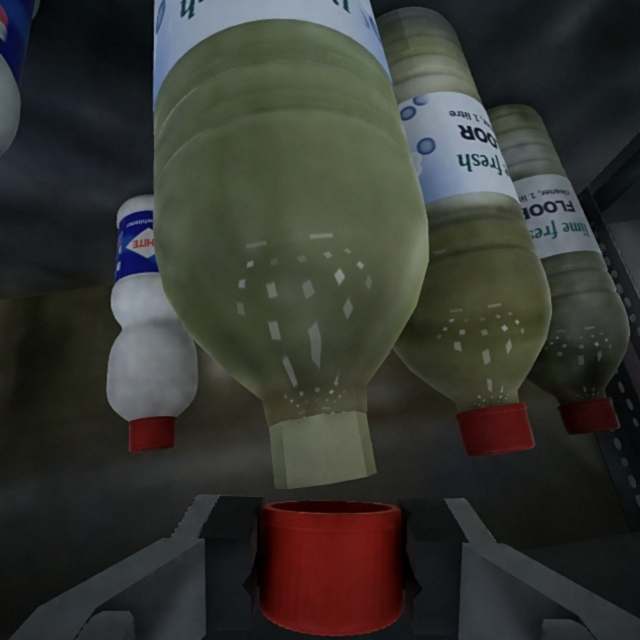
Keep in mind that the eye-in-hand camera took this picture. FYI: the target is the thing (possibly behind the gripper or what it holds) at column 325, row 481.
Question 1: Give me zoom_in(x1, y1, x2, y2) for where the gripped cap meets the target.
zoom_in(200, 400, 440, 640)
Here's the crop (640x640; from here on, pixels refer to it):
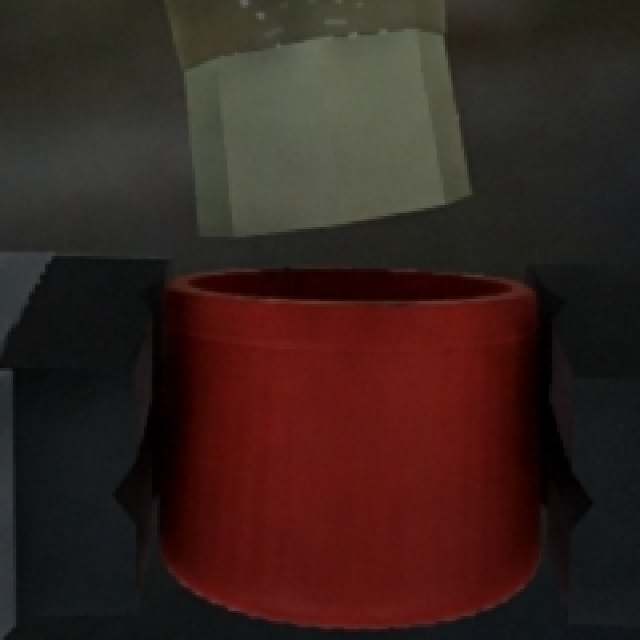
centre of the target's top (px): (335, 216)
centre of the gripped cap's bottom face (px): (349, 283)
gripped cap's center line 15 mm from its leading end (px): (349, 496)
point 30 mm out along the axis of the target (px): (387, 604)
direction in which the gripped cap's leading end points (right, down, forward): [0.01, -0.93, 0.36]
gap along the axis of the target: 4.8 mm
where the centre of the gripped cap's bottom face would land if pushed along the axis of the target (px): (341, 221)
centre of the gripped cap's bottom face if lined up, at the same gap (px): (342, 272)

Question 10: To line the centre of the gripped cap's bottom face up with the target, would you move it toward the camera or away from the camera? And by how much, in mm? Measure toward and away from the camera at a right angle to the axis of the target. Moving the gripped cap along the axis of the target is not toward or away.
Unclear from this view: probably between 1.0 mm away and 20.0 mm away. A closer look or another angle would help.

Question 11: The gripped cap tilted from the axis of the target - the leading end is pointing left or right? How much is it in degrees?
right, 8.7 degrees

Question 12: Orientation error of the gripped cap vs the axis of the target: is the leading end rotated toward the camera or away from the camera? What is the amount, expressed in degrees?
away, 1.1 degrees
